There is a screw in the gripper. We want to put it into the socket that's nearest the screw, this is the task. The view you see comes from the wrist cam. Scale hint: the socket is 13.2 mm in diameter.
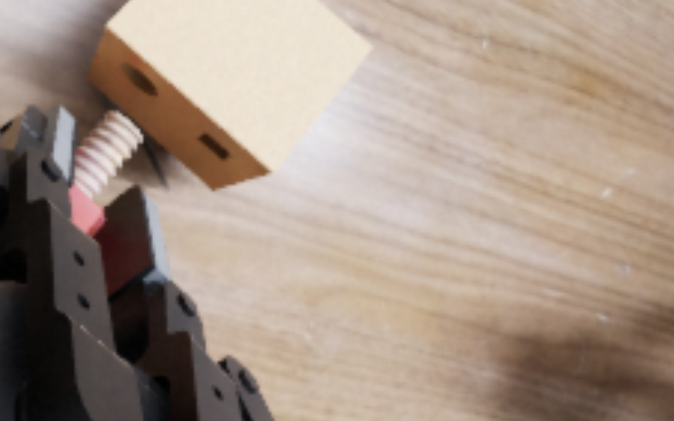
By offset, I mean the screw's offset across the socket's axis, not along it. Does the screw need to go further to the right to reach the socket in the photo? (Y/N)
N

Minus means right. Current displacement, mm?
-5.8 mm
